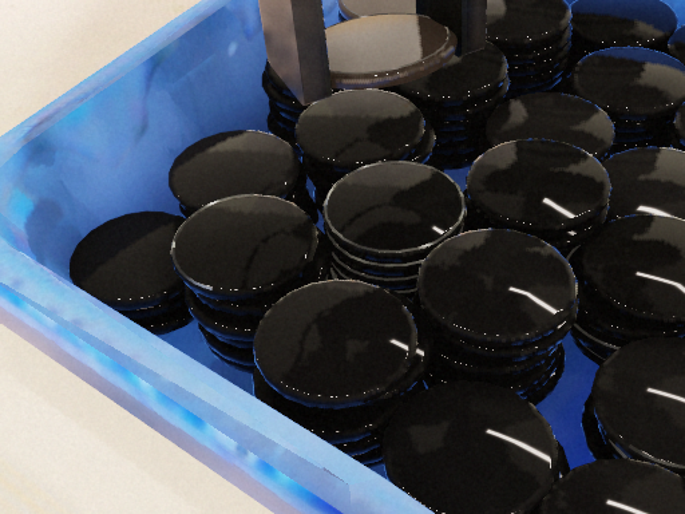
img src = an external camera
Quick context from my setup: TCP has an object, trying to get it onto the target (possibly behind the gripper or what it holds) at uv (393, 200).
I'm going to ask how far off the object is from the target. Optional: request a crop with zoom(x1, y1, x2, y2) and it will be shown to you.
zoom(210, 0, 620, 410)
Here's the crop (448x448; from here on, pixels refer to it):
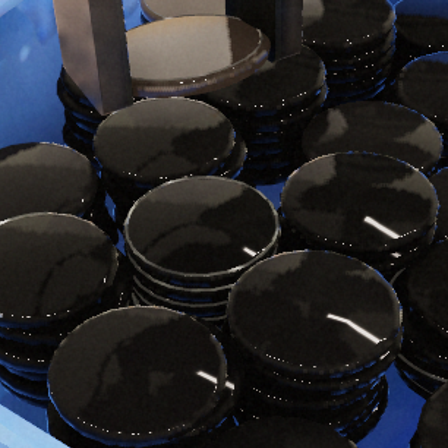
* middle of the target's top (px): (201, 219)
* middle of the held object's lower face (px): (182, 60)
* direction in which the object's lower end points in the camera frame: [0.14, 0.82, 0.56]
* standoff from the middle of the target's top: 39.4 mm
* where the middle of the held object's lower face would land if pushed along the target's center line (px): (190, 205)
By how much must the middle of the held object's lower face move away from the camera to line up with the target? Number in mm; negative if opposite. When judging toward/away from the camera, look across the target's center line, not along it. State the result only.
-5.1
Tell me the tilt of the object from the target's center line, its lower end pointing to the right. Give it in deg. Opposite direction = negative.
4.1
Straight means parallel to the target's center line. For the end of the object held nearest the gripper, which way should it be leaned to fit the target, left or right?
right
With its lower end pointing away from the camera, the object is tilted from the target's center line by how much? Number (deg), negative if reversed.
-9.0
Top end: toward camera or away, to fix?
toward
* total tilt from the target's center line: 9.9 degrees
